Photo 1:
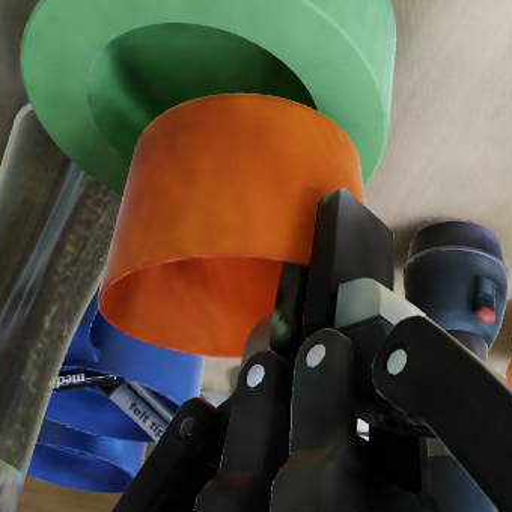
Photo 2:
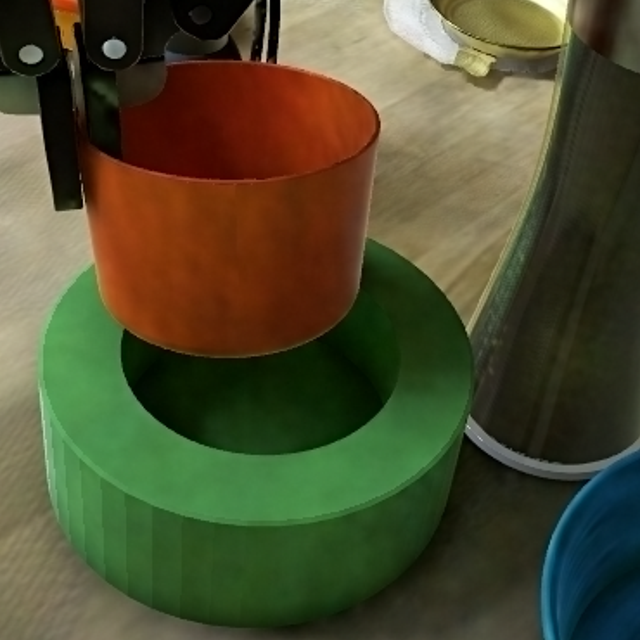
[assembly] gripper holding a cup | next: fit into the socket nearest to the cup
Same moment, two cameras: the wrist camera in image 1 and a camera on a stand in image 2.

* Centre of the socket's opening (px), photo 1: [203, 120]
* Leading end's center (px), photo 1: [248, 155]
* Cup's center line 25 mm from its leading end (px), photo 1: [244, 229]
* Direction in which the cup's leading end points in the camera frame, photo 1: [0.01, -0.85, 0.53]
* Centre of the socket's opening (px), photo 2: [263, 346]
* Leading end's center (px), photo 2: [231, 293]
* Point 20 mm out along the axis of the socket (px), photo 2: [268, 289]
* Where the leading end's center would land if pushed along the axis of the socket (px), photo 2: [230, 309]
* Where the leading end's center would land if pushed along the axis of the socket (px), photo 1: [251, 142]
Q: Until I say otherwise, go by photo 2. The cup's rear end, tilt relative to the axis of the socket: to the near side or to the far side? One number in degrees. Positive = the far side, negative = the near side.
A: 11
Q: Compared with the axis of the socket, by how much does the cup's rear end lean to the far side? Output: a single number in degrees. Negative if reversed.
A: 11
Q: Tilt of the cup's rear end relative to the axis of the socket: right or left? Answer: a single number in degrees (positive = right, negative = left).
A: -3
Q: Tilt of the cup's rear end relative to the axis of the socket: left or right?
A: Left
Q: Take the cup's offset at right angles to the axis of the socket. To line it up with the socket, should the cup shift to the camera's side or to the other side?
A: the camera's side
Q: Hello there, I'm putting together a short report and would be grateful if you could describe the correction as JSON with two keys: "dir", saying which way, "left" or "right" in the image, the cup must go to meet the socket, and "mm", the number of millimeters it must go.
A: {"dir": "right", "mm": 9.1}
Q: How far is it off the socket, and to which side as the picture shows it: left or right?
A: 9.1 mm to the left
